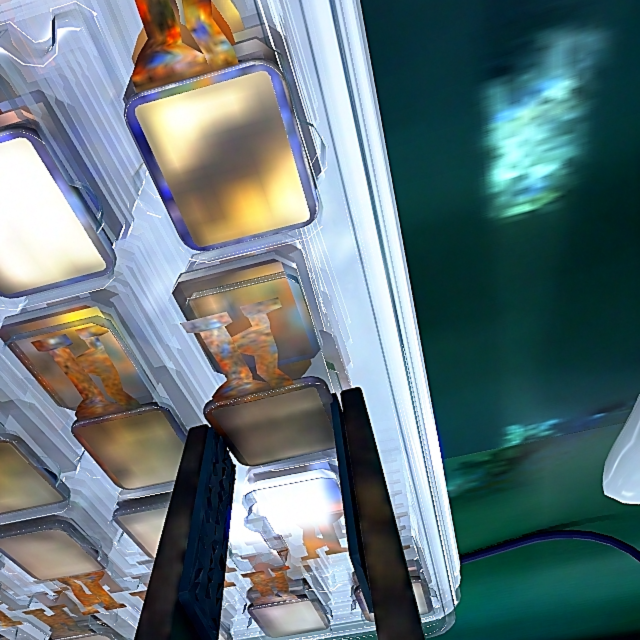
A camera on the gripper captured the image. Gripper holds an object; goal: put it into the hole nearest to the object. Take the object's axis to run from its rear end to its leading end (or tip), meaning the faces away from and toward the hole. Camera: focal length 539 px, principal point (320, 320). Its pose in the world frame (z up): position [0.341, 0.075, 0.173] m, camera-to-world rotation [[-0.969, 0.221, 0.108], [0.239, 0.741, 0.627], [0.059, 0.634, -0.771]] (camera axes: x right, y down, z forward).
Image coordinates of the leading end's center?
(279, 421)

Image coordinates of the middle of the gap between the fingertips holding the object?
(282, 433)

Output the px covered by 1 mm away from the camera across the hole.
2.3

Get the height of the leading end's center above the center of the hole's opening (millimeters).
8.5

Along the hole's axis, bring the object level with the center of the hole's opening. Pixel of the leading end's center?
(279, 399)

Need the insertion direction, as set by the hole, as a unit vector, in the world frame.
[0.00, 0.00, -1.00]

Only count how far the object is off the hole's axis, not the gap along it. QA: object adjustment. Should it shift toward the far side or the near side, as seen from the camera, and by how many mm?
Near side, 4.9 mm

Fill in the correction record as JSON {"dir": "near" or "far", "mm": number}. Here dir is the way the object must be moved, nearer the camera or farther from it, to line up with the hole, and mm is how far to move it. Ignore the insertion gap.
{"dir": "near", "mm": 4.9}

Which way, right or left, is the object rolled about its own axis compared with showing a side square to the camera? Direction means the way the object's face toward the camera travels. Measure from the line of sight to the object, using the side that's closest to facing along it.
Left

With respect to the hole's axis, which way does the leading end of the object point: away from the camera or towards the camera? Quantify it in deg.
9 degrees towards

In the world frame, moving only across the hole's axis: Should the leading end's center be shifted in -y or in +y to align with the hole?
-y

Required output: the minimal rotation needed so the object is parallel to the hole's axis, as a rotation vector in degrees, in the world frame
[10, 2, 0]
